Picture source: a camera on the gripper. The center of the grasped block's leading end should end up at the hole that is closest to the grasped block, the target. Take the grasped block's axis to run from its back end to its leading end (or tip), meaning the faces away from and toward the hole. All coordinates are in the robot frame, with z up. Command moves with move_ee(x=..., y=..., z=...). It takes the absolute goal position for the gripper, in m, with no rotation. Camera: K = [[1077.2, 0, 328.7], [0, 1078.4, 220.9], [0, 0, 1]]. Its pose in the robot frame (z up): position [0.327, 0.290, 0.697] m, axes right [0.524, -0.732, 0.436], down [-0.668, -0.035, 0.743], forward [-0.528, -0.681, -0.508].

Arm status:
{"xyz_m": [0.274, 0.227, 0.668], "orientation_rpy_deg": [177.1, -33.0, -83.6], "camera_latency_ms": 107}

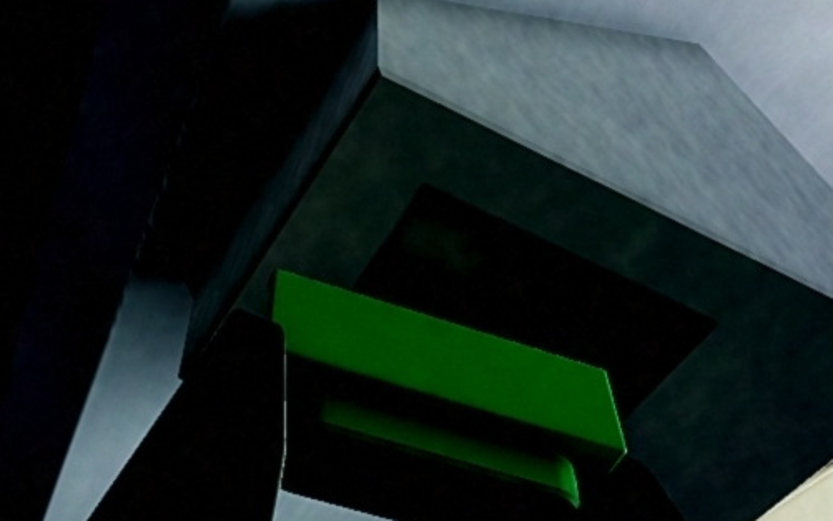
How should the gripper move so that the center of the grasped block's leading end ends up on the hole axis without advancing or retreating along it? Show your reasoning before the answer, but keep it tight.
Now at [0.274, 0.227, 0.668]
Move by [0.001, -0.011, 0.007]
x: 0.274 + 0.001 = 0.275
y: 0.227 - 0.011 = 0.216
z: 0.668 + 0.007 = 0.675
Answer: move_ee(x=0.275, y=0.216, z=0.675)

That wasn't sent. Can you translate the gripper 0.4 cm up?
move_ee(x=0.274, y=0.227, z=0.672)
